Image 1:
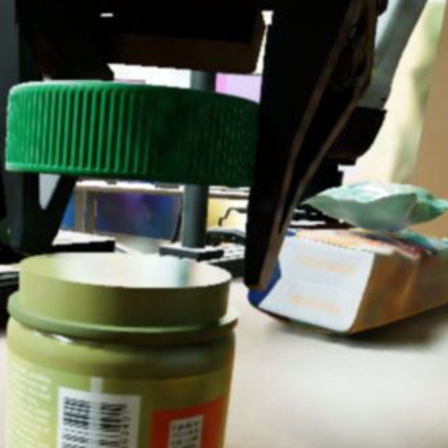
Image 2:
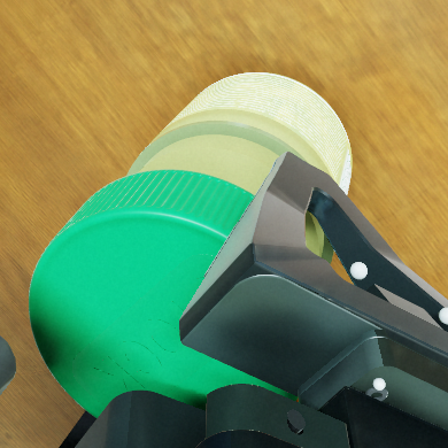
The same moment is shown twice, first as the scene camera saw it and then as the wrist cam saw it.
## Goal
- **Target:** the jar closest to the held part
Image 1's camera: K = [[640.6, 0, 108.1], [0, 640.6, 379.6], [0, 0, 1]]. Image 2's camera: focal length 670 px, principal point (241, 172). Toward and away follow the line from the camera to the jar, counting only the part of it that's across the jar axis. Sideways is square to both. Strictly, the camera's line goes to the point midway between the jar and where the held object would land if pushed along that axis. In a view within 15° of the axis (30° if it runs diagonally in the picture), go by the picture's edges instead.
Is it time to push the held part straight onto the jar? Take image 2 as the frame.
Yes. It's lined up and straight, so slide it straight on.

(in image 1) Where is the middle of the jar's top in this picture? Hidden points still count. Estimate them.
(125, 267)

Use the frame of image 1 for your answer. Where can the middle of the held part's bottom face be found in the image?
(130, 178)

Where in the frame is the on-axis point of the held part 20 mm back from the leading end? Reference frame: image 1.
(137, 98)

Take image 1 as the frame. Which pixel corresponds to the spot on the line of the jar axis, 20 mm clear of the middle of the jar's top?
(129, 194)

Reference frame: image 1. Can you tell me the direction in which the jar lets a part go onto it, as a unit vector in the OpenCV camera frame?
[-0.05, 0.95, 0.32]

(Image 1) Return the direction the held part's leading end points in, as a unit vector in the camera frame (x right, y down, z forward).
[-0.07, 0.95, 0.31]

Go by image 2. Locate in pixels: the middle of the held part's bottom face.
(187, 291)

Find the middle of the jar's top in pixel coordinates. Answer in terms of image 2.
(214, 245)

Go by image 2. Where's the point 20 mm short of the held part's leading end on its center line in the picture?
(161, 341)

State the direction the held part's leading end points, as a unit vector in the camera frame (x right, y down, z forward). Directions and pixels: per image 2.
[0.22, -0.40, 0.89]

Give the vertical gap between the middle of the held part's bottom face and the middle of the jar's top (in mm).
24 mm

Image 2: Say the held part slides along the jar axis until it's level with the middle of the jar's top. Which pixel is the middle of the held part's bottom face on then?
(213, 245)

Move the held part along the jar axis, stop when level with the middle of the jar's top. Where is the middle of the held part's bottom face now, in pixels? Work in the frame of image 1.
(125, 267)
